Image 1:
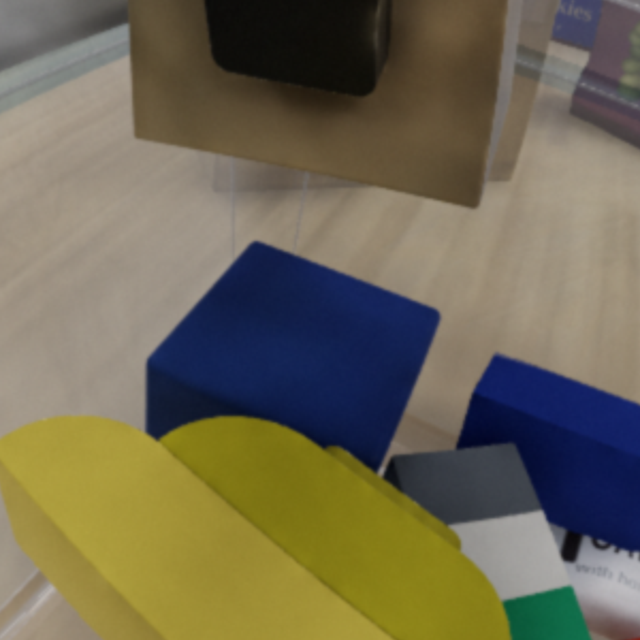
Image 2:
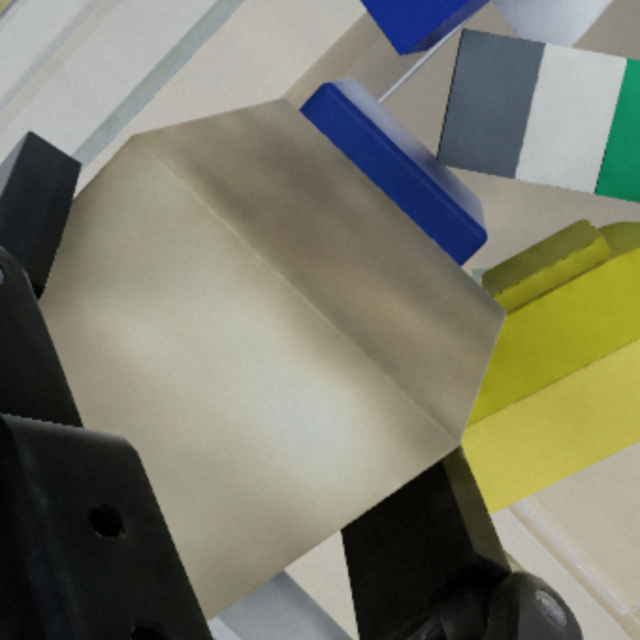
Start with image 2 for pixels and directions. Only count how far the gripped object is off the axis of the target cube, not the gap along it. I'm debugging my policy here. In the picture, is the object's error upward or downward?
Downward
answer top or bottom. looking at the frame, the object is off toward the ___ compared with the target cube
bottom
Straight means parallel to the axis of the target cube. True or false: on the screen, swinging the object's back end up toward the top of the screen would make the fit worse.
False
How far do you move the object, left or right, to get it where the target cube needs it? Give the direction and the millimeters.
2 mm right
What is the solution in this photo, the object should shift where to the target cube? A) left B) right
B
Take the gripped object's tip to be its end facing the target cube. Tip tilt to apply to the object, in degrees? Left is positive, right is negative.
+8.9°
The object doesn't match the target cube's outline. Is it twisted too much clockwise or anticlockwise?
clockwise
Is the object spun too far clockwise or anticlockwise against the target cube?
clockwise
